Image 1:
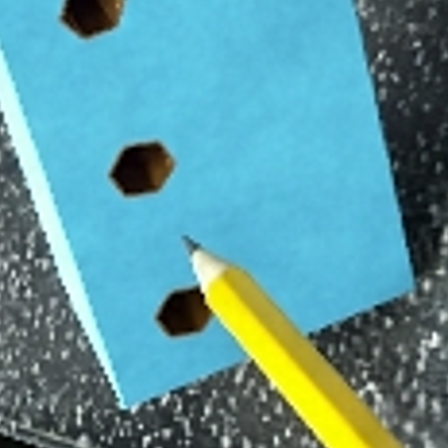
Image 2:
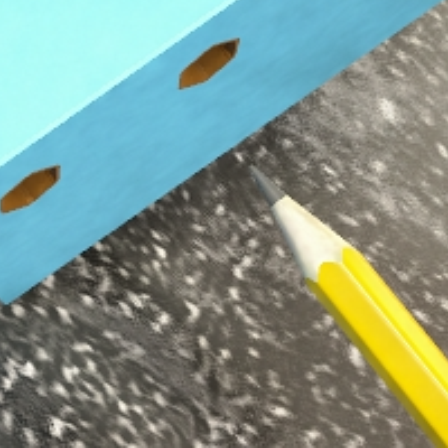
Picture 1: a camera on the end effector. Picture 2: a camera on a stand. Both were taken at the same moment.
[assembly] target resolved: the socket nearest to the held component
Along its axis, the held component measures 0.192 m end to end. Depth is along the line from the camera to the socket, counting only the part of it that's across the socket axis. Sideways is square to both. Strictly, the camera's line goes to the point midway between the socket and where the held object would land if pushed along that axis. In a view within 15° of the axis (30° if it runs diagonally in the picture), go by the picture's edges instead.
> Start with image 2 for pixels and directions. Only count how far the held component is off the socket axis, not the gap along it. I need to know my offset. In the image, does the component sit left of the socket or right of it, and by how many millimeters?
Left of it, 4 mm

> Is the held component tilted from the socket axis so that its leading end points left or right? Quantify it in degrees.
left, 1 deg

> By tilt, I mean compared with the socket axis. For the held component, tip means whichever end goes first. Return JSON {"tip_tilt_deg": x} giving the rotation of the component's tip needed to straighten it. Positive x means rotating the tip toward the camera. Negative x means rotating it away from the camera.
{"tip_tilt_deg": -7}

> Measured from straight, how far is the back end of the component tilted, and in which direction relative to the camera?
7°, away from the camera
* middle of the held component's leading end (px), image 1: (183, 237)
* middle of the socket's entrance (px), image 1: (142, 169)
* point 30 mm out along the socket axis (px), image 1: (210, 288)
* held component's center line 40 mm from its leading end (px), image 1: (316, 391)
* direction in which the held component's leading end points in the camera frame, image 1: [-0.52, -0.44, 0.73]
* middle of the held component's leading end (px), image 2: (249, 165)
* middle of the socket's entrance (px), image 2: (208, 64)
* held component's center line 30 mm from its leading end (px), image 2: (414, 369)
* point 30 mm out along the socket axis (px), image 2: (360, 257)
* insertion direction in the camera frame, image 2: [-0.50, -0.74, 0.44]
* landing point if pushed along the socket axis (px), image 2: (185, 83)
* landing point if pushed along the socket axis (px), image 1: (154, 186)
